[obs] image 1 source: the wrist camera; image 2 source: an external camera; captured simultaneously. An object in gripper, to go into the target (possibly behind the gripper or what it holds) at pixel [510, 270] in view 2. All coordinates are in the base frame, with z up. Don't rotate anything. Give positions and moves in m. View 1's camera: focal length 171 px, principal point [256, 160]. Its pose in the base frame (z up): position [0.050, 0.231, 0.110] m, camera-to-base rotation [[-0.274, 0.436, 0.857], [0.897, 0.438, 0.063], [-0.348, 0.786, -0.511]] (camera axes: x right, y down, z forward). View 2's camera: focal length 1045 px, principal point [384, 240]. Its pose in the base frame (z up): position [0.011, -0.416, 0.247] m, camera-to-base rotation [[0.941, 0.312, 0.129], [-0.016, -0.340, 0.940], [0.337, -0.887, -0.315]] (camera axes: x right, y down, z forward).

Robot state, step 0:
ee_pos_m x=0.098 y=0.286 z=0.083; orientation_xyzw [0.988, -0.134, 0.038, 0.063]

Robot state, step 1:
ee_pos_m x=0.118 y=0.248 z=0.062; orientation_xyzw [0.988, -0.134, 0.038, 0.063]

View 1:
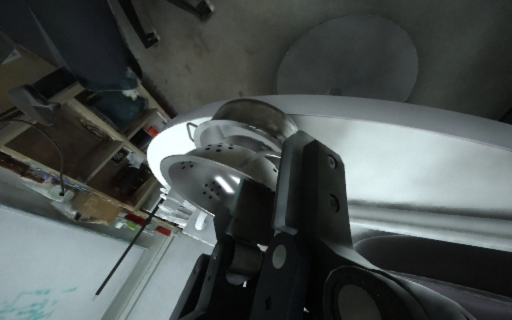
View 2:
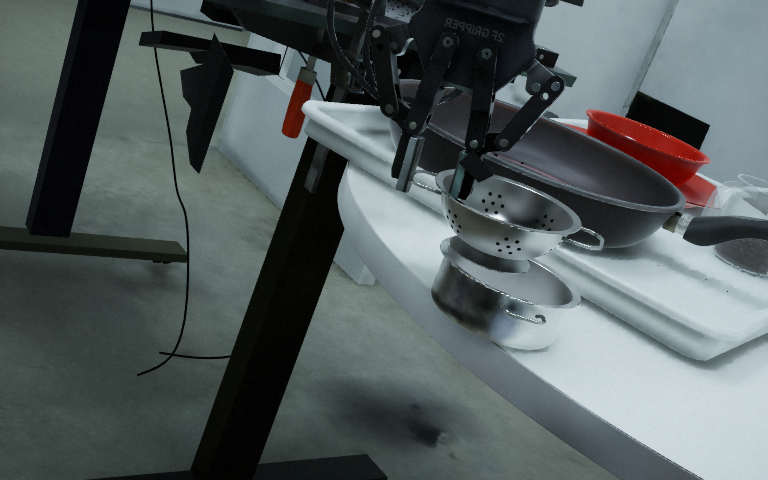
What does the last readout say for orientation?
[0.988, -0.134, 0.038, 0.063]
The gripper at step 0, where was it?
x=0.098 y=0.286 z=0.083
